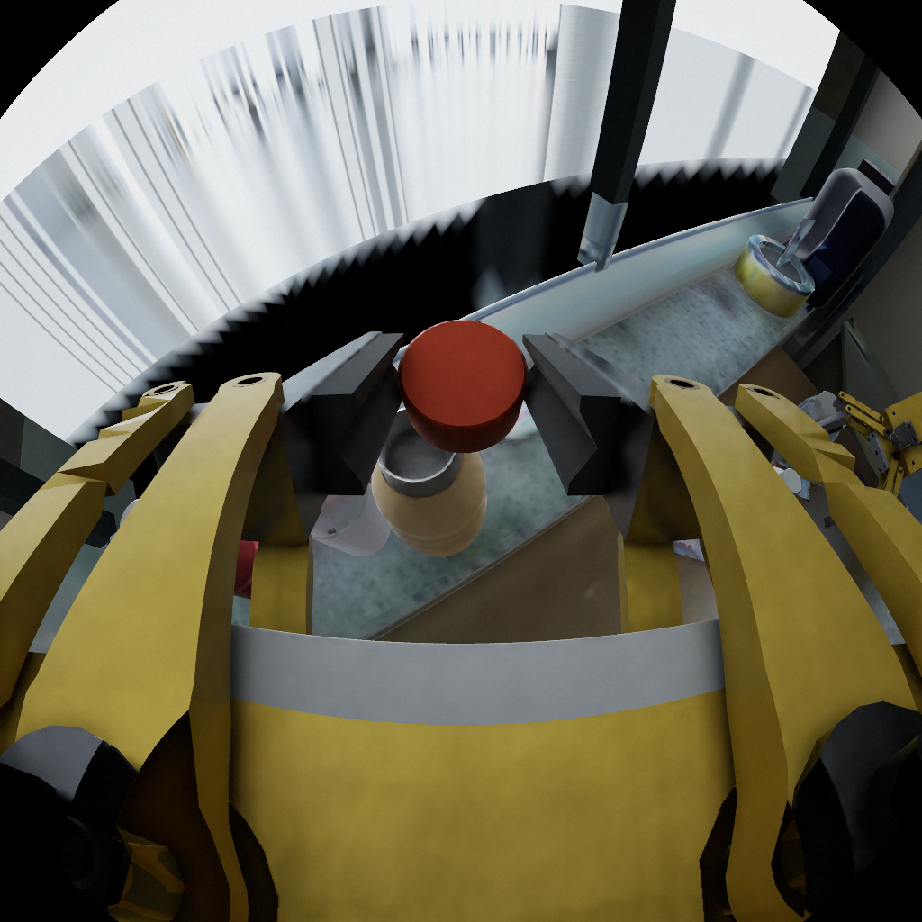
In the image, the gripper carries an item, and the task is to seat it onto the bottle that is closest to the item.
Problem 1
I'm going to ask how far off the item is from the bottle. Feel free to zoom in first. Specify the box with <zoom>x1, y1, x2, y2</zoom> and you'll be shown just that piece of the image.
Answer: <zoom>370, 250, 640, 520</zoom>
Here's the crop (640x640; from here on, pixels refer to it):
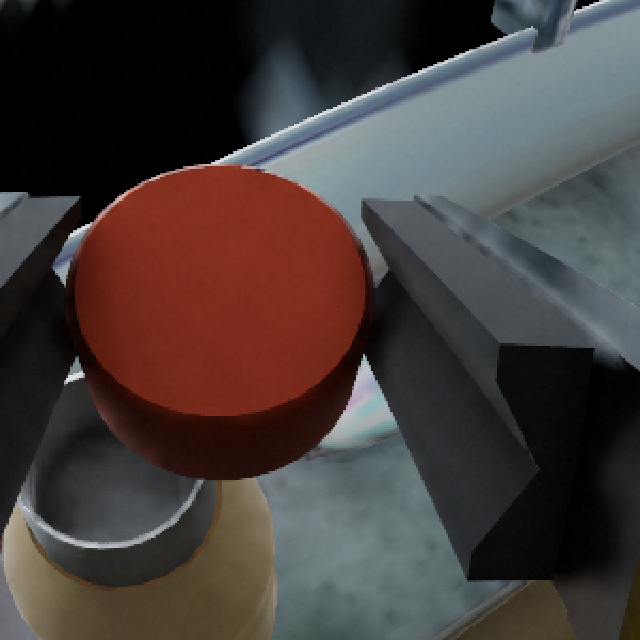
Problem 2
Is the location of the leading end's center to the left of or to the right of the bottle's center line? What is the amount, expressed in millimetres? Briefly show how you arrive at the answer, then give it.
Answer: Leading end at (221, 350), bottle at (108, 455)
Gap along the axis ≈ 27.8 mm
Pushed straight on, it lands at (224, 434)
Its miss has a component of 117.7 px right
Scale that way ≈ 5.82 px/mm
Offset = 117.7 / 5.82 = 20.2 mm
Answer: Right, 20.2 mm
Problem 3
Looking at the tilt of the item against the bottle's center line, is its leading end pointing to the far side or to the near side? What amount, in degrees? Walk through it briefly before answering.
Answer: Leading end at (221, 350)
20 mm back along its center line: (219, 281)
If it were straight, that would be at (217, 269)
The difference has a component of 11.8 px to the near side
At about 6.35 px/mm, that's 11.8 / 6.35 = 1.9 mm
Its back end leans asin(1.9 / 20) = 5° that way, so its leading end points to the far side
Answer: Far side, 5 deg
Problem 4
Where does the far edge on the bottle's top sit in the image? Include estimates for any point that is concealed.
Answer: (96, 366)
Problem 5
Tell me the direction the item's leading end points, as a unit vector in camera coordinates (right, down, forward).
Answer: [0.02, 0.29, 0.96]
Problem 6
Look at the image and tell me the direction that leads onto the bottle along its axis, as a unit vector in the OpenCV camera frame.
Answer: [0.03, 0.38, 0.92]
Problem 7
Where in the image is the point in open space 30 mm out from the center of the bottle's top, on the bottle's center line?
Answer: (82, 367)
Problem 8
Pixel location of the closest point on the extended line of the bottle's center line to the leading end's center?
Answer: (84, 374)
